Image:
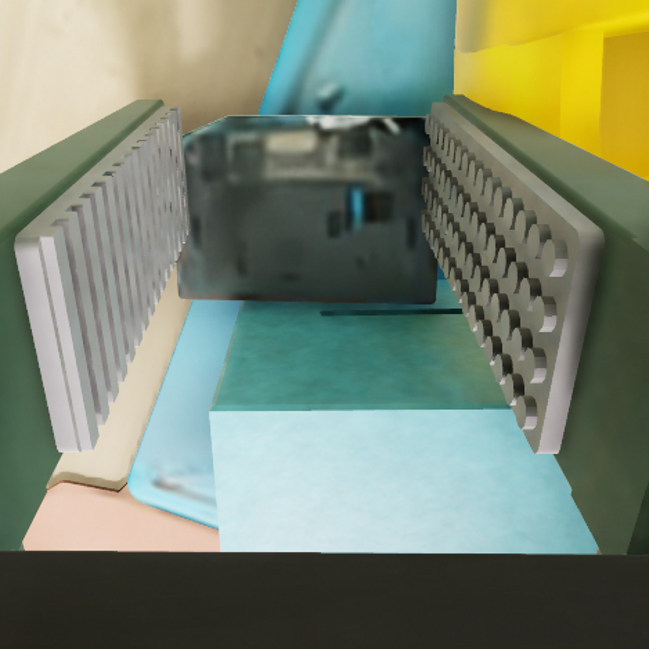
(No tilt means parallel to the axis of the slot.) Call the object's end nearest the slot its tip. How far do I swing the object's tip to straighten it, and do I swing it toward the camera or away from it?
6°, away from the camera
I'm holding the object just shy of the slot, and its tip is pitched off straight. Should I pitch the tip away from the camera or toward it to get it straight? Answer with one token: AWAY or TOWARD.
AWAY
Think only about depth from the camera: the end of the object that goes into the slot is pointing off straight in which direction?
Toward the camera
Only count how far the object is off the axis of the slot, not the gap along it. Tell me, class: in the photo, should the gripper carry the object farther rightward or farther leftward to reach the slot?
It should carry it farther rightward.
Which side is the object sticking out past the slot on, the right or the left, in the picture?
left
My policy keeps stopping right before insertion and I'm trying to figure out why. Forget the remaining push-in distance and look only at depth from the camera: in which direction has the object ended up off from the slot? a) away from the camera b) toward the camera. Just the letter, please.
a
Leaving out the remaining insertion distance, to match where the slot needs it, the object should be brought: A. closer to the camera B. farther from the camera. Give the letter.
A
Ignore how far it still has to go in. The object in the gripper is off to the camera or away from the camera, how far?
Away from the camera, 2.4 mm.
